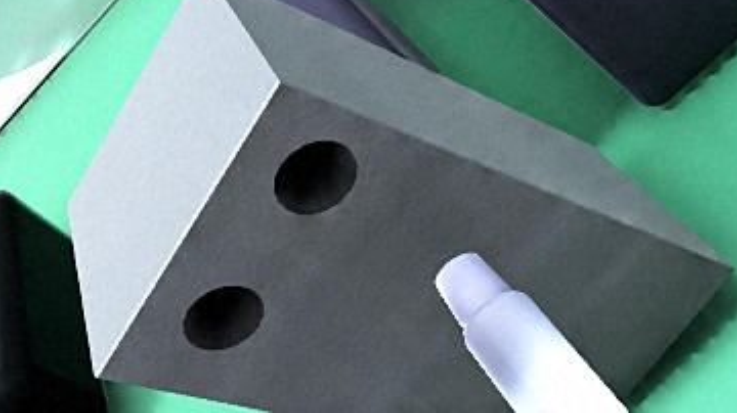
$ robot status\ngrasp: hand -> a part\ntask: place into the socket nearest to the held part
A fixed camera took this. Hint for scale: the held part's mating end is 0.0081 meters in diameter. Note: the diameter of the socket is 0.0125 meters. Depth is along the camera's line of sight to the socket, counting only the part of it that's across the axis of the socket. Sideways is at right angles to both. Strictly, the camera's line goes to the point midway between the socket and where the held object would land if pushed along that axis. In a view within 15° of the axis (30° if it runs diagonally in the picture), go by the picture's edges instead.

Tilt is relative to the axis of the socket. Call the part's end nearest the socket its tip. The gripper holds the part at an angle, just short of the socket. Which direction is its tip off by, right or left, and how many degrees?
Left, 3 degrees
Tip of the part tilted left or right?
Left
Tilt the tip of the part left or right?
Right
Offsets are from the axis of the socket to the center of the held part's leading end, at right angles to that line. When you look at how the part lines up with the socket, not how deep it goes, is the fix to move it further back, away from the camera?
Yes
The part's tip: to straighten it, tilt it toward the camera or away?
Away, by 10°.
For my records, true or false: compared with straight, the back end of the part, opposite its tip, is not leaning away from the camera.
False
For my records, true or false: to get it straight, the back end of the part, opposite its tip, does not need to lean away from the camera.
True
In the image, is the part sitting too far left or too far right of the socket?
Right
